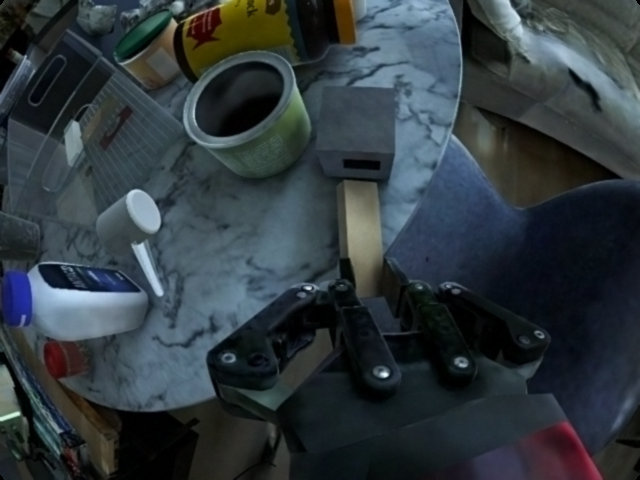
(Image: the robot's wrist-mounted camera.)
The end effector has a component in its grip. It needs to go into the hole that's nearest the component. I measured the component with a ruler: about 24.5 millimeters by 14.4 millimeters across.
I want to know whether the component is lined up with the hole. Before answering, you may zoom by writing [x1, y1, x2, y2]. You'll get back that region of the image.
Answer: [290, 130, 500, 340]
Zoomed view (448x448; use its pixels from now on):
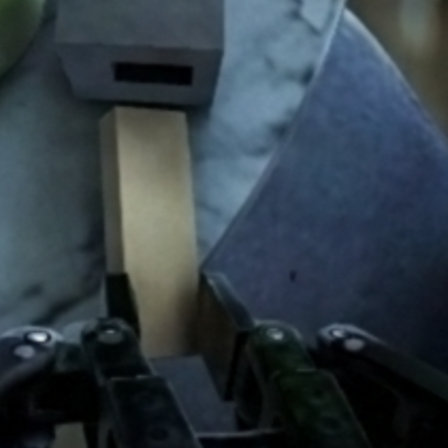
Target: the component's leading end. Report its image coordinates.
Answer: (142,115)
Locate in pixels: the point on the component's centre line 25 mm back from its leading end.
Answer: (147,192)
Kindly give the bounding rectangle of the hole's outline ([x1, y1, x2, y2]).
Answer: [109, 61, 194, 86]
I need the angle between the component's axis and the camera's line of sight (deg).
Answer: 71.3 degrees
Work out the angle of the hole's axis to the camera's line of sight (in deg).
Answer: 66.4 degrees
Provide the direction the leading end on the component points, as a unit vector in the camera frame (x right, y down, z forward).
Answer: [-0.04, -0.99, 0.13]
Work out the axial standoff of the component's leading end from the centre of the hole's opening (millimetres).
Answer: 14 mm
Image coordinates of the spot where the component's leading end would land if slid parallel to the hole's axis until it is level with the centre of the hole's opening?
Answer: (144,76)
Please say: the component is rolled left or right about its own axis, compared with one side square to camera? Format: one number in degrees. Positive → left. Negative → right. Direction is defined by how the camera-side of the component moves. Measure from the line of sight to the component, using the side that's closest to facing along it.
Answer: -25.0
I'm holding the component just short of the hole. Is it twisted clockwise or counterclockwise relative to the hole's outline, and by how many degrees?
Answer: Clockwise, 25.6 degrees.
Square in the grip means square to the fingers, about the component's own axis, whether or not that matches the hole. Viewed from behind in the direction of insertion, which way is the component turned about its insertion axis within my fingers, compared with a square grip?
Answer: Clockwise
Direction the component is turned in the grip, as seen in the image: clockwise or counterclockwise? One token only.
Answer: clockwise
